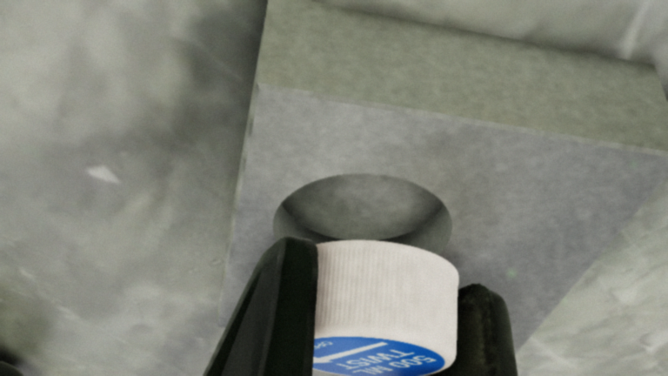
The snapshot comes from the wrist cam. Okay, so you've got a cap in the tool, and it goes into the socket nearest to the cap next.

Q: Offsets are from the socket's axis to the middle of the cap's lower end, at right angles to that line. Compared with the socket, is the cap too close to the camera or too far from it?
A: Too far
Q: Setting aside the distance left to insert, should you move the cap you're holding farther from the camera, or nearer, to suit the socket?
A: Nearer
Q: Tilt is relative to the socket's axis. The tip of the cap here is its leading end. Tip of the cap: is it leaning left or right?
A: Right.
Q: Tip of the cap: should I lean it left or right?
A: Left.
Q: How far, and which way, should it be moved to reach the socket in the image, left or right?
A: 2 mm left
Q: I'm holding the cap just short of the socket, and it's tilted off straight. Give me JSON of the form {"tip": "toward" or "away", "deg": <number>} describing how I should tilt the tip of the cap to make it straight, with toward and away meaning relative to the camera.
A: {"tip": "away", "deg": 12}
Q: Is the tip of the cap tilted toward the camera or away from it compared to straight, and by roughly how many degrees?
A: Toward the camera, 12°
